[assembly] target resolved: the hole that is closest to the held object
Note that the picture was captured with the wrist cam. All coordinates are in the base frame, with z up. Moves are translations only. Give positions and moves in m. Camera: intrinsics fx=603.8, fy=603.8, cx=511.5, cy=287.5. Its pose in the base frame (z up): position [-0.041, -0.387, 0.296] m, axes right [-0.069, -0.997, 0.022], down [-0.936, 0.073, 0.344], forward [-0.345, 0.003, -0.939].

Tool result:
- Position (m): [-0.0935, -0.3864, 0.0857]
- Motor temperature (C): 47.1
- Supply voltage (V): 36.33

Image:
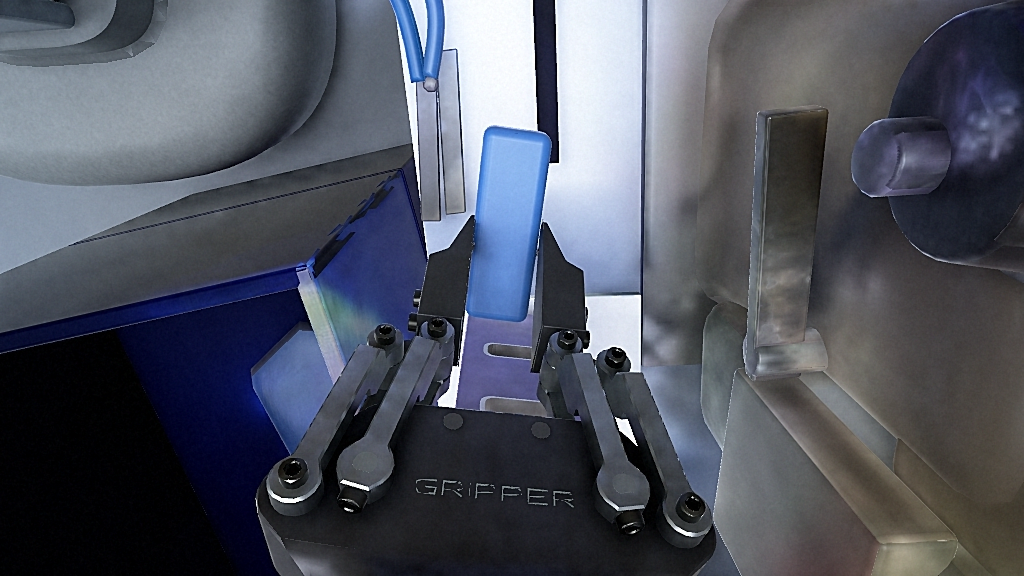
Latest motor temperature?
47.1 C
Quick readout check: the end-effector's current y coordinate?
-0.3864
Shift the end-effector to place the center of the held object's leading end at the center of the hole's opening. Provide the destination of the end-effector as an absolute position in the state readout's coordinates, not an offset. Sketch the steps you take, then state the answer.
Now at [-0.0935, -0.3864, 0.0857]
Move by [-0.0331, -0.0051, 0.0094]
x: -0.0935 - 0.0331 = -0.1266
y: -0.3864 - 0.0051 = -0.3915
z: 0.0857 + 0.0094 = 0.0951
So: [-0.1266, -0.3915, 0.0951]
